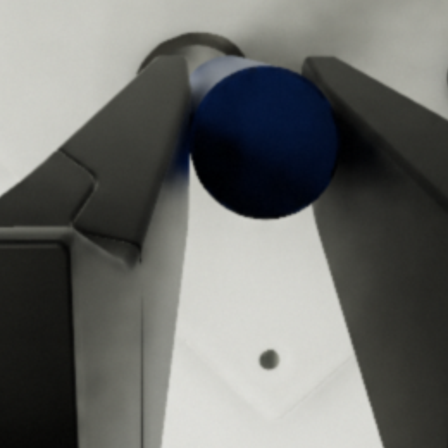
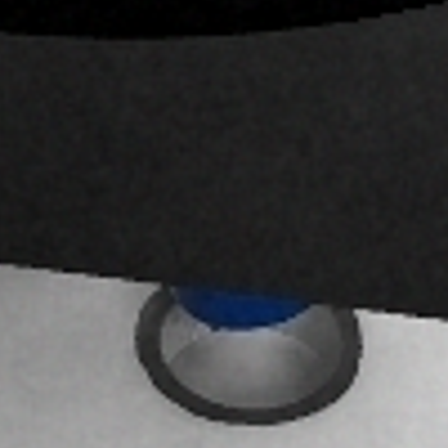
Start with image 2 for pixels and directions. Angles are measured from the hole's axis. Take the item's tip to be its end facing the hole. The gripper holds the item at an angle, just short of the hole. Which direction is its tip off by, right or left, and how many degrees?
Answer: Right, 13 degrees
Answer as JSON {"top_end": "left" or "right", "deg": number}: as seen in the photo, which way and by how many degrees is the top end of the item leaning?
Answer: {"top_end": "left", "deg": 13}
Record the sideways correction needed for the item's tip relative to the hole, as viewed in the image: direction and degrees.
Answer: Left, 13°
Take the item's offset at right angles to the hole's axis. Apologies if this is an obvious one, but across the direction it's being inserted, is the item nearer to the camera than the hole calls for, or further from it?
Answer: further
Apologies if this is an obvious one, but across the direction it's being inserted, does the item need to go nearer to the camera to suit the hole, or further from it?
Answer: nearer
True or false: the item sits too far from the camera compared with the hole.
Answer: True
